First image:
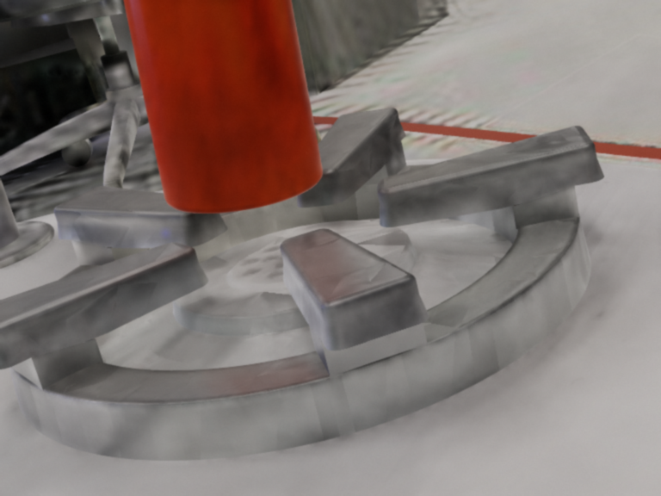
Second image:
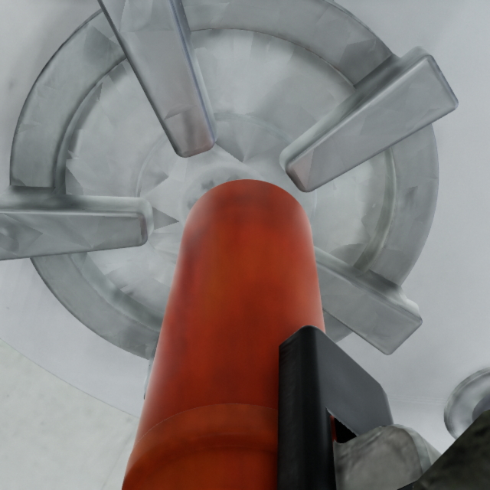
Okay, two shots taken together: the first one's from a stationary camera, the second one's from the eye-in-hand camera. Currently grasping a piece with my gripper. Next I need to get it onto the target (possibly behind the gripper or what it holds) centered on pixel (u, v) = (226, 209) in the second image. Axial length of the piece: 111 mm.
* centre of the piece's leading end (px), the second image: [247, 236]
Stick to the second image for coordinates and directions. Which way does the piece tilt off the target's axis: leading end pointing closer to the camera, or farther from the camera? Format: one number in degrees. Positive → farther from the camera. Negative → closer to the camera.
-1
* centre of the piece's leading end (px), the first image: [244, 189]
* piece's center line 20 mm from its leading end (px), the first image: [229, 102]
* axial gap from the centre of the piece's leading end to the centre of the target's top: 17.7 mm
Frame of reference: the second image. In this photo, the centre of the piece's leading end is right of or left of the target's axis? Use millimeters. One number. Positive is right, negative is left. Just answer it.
5.8
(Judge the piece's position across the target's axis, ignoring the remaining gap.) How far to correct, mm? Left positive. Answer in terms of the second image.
5.8 mm
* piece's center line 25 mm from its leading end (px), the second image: [243, 284]
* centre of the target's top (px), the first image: [288, 257]
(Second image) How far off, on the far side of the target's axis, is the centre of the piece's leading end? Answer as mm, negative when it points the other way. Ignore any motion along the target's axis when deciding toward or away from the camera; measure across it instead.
0.7
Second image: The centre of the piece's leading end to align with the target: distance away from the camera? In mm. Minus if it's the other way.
-0.7
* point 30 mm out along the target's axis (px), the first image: [256, 132]
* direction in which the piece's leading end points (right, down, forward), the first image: [0.15, 0.94, 0.32]
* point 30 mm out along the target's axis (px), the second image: [227, 256]
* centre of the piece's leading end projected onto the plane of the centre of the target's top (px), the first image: [264, 261]
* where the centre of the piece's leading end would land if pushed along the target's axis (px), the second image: [245, 210]
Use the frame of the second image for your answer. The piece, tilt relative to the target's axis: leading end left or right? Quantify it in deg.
4° right
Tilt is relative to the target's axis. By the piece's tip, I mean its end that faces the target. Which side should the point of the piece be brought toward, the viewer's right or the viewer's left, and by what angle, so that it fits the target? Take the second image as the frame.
The viewer's left, 4°
